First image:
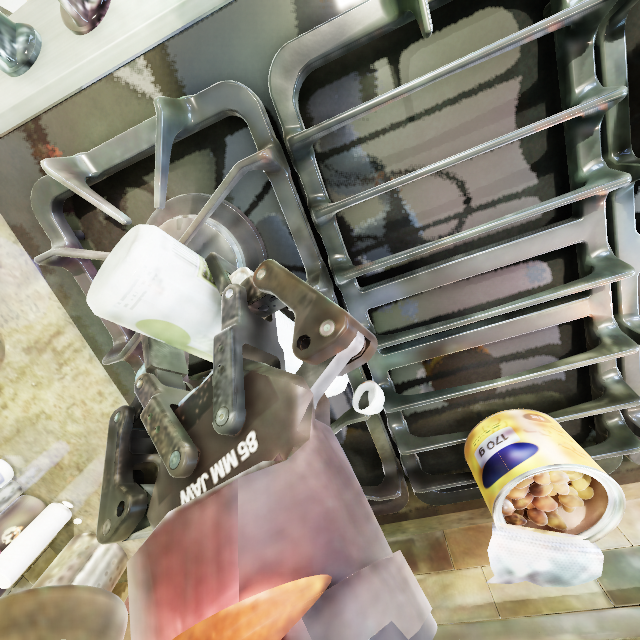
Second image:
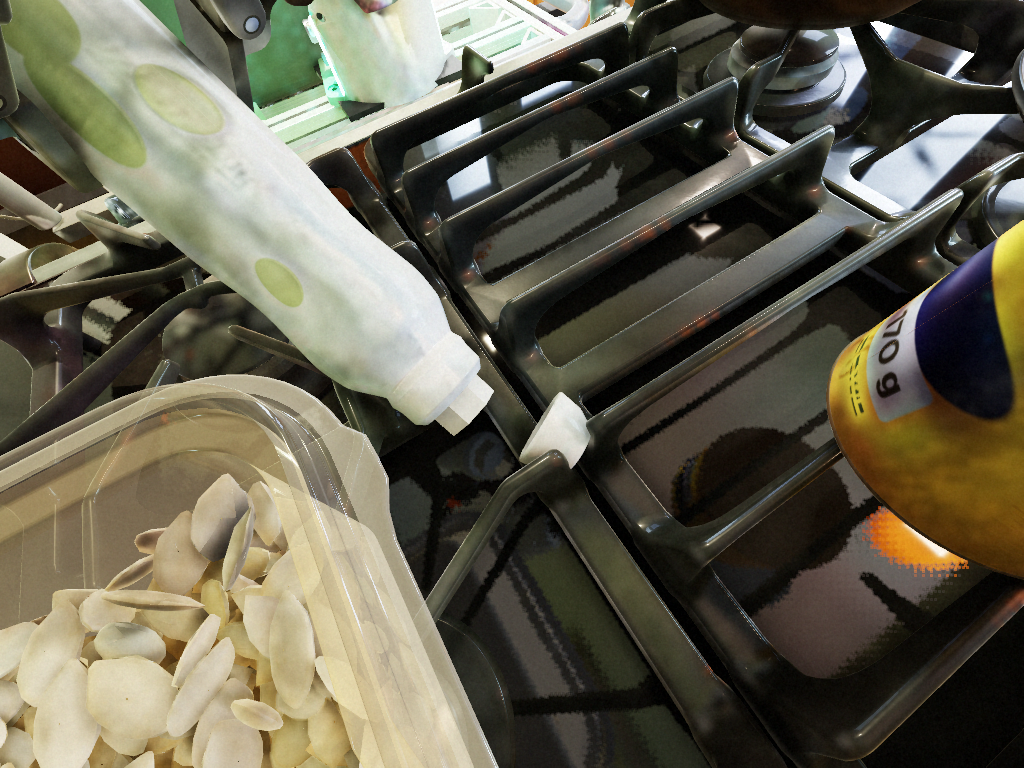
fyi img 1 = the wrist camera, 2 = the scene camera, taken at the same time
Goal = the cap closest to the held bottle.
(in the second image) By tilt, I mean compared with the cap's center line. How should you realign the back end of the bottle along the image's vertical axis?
Tilt it down

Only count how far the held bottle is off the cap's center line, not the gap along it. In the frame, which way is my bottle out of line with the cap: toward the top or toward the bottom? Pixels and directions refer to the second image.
bottom

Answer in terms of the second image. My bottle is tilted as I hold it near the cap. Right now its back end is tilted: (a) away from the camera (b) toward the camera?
b

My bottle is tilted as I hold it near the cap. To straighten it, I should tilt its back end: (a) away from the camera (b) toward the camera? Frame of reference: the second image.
a

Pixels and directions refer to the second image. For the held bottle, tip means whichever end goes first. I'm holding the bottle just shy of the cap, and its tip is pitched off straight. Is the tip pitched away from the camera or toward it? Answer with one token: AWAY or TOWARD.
AWAY

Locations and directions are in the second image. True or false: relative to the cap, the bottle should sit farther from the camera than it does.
False
